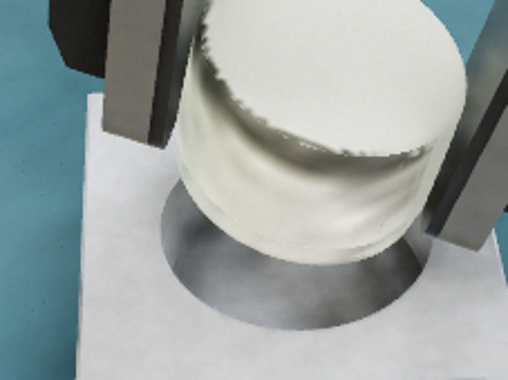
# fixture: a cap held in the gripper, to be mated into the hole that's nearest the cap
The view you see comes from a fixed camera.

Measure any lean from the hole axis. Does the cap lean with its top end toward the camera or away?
toward
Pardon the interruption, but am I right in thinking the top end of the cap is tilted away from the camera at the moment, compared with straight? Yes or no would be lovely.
No
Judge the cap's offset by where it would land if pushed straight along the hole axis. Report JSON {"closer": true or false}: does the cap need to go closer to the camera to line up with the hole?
{"closer": true}
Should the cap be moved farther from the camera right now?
No
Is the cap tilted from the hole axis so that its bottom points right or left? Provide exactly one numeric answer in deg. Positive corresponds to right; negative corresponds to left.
-12
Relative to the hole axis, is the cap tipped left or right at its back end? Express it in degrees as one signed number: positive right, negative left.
+12
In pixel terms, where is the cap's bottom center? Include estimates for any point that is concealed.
(301, 165)
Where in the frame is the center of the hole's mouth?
(297, 224)
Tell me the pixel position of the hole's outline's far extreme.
(297, 132)
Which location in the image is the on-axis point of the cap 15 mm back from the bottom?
(329, 75)
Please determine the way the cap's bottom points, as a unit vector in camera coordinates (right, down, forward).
[-0.28, 0.49, 0.83]
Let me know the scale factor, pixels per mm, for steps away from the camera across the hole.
5.9
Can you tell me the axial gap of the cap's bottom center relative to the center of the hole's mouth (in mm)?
6.1 mm
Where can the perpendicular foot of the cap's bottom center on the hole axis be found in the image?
(297, 188)
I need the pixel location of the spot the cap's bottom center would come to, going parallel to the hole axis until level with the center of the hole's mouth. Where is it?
(301, 201)
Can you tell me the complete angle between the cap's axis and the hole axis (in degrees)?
13 degrees
